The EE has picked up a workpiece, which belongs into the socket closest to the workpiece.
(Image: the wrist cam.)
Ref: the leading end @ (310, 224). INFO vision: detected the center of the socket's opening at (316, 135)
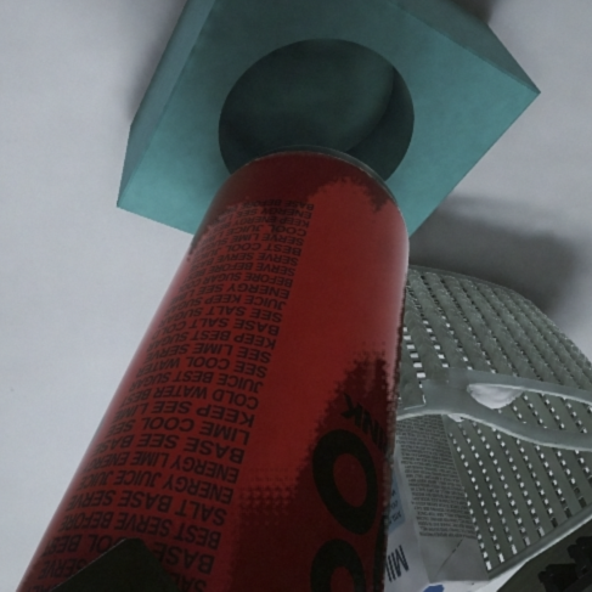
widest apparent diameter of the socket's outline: 198 px
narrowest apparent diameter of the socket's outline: 171 px
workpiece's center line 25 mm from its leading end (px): (295, 280)
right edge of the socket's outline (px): (414, 113)
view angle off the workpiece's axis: 37 degrees
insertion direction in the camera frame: [-0.09, -0.70, 0.70]
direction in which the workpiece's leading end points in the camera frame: [0.19, -0.66, 0.73]
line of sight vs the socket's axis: 32 degrees
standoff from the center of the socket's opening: 20.3 mm
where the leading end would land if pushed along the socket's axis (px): (303, 183)
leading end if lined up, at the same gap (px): (326, 175)

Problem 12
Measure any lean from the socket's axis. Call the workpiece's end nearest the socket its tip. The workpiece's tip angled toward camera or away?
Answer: away

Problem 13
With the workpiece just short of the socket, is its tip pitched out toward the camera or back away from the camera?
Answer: Back away from the camera

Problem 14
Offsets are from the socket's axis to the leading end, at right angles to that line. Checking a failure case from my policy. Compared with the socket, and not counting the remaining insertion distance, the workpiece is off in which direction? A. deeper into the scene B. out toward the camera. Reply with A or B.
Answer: A

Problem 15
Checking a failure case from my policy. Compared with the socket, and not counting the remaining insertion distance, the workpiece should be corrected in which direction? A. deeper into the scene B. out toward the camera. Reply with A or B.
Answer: B

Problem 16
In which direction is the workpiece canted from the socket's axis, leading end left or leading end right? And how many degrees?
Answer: right, 15 degrees

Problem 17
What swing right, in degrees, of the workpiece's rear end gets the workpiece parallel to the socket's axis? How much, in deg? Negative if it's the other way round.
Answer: +15
